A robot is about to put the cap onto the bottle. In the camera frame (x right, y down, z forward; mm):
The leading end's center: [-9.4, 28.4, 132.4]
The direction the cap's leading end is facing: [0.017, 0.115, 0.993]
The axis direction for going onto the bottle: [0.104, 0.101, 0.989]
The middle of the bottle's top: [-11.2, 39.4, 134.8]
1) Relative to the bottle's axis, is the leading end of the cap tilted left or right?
Left
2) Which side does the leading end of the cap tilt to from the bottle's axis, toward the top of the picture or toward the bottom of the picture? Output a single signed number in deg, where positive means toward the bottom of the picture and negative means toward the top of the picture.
+1
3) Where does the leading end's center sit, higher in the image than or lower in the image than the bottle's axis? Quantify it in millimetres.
11 mm higher
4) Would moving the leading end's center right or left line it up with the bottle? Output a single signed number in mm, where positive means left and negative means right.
+2
